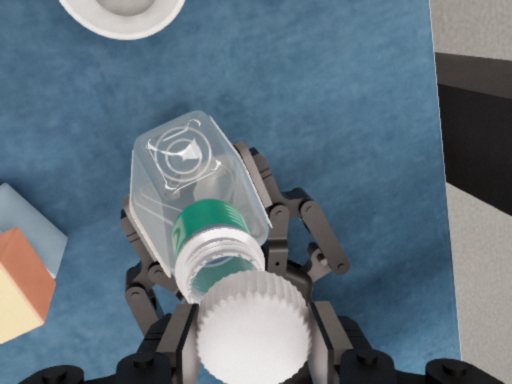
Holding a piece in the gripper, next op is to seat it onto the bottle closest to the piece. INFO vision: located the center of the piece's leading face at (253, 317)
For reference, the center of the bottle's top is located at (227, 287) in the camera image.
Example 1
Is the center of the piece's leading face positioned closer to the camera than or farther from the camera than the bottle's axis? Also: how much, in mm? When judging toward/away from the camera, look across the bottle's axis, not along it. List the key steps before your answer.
Leading end at (253, 317), bottle at (227, 287)
Gap along the axis ≈ 25.5 mm
Pushed straight on, it lands at (237, 278)
Its miss has a component of 5.0 px closer to the camera
Scale that way ≈ 2.22 px/mm
Offset = 5.0 / 2.22 = 2.3 mm
So: Closer, 2.3 mm
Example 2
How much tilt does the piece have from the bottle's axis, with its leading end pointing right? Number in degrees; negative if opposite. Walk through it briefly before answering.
Leading end at (253, 317)
10 mm back along its center line: (253, 336)
If it were straight, that would be at (260, 336)
The difference has a component of 7.0 px left
At about 3.21 px/mm, that's 7.0 / 3.21 = 2.2 mm
Its rear end leans asin(2.2 / 10) = 13° that way, so its leading end points right
So: 13
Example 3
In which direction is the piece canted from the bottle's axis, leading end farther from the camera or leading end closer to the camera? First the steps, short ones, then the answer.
Leading end at (253, 317)
10 mm back along its center line: (253, 336)
If it were straight, that would be at (260, 336)
The difference has a component of 1.7 px closer to the camera
At about 2.55 px/mm, that's 1.7 / 2.55 = 0.7 mm
Its rear end leans asin(0.7 / 10) = 4° that way, so its leading end points farther from the camera
So: Farther
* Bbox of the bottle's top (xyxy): [187, 252, 264, 321]
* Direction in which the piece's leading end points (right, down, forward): [-0.01, -0.35, 0.94]
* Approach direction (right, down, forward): [-0.24, -0.34, 0.91]
